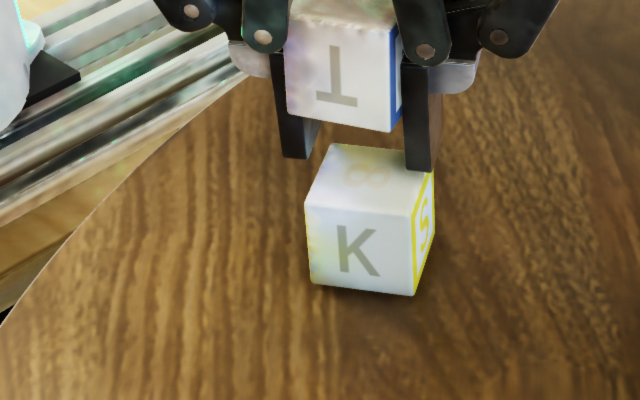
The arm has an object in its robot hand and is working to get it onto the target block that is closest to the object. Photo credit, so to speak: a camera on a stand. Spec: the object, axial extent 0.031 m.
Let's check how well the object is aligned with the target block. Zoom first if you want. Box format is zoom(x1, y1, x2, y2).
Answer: zoom(200, 0, 540, 340)
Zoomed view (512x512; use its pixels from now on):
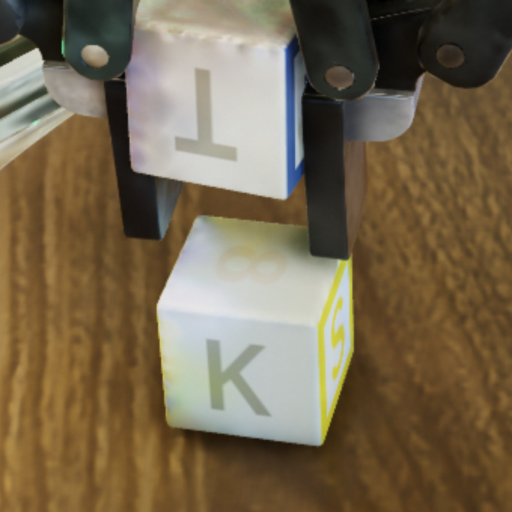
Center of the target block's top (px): [255, 266]
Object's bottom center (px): [238, 144]
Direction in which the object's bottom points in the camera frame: [0.04, 0.80, 0.60]
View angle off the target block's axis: 54.2°
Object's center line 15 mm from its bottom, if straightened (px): [234, 72]
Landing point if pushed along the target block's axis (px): [242, 230]
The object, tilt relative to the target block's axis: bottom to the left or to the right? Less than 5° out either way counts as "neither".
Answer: neither
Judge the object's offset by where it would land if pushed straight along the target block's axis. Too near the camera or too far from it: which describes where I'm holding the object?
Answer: Too far from it.
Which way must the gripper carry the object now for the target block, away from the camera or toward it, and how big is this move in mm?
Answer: Toward the camera, 11.3 mm.
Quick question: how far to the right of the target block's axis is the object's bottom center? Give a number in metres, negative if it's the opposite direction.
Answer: -0.0020
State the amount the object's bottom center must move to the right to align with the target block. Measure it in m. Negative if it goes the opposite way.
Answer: 0.0020
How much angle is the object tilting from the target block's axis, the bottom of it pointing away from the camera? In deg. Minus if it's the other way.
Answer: 0.3
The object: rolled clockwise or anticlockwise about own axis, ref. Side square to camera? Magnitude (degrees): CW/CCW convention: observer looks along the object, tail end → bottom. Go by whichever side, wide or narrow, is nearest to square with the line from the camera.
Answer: Clockwise, 22.4°
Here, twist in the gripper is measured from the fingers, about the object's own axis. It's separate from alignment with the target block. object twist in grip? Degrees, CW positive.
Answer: +8.7°
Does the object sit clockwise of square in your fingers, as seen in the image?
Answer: Yes
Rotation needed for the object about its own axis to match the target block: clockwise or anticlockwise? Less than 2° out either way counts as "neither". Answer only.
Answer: Anticlockwise
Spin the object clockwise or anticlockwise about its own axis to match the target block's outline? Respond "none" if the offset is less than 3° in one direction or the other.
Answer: Anticlockwise
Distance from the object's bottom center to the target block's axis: 0.0115 m
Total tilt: 0.8°
